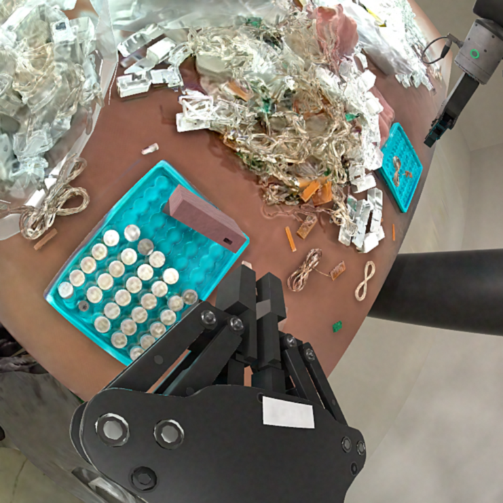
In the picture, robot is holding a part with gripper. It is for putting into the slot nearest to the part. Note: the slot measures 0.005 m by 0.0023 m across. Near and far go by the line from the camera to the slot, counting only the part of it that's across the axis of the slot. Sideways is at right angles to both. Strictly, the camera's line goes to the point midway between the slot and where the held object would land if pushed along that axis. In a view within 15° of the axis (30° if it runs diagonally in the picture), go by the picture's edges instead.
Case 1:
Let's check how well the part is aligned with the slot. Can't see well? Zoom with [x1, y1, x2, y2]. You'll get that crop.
[190, 190, 290, 290]
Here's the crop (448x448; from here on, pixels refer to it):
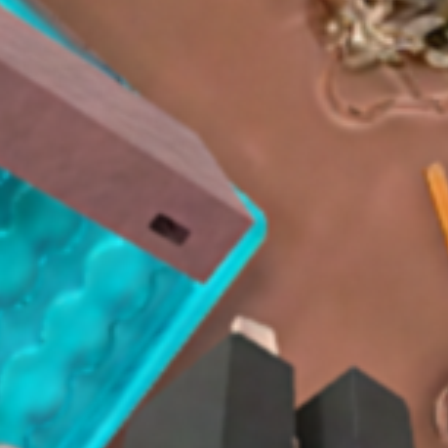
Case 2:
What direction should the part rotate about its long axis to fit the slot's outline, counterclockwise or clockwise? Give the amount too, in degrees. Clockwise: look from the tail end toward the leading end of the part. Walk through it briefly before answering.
Across its leading end, its midline runs from [234, 319] to [270, 334]
Matched to the slot, that would run from [236, 316] to [268, 337]
So it's rolled about 12° counterclockwise
Final answer: clockwise, 12°
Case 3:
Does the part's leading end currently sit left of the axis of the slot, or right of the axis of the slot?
right
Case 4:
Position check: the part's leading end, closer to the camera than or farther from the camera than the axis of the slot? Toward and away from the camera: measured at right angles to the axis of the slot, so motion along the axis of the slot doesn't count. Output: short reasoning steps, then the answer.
Leading end at [252, 327], slot at [169, 229]
Gap along the axis ≈ 20.0 mm
Pushed straight in, it lands at [200, 236]
Its miss has a component of 20.3 px farther from the camera
Scale that way ≈ 7.41 px/mm
Offset = 20.3 / 7.41 = 2.7 mm
Final answer: farther
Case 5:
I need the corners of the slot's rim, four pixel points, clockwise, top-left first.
[159, 212], [192, 232], [180, 247], [147, 227]
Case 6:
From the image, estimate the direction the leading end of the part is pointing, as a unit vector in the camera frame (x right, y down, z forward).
[-0.12, -0.53, 0.84]
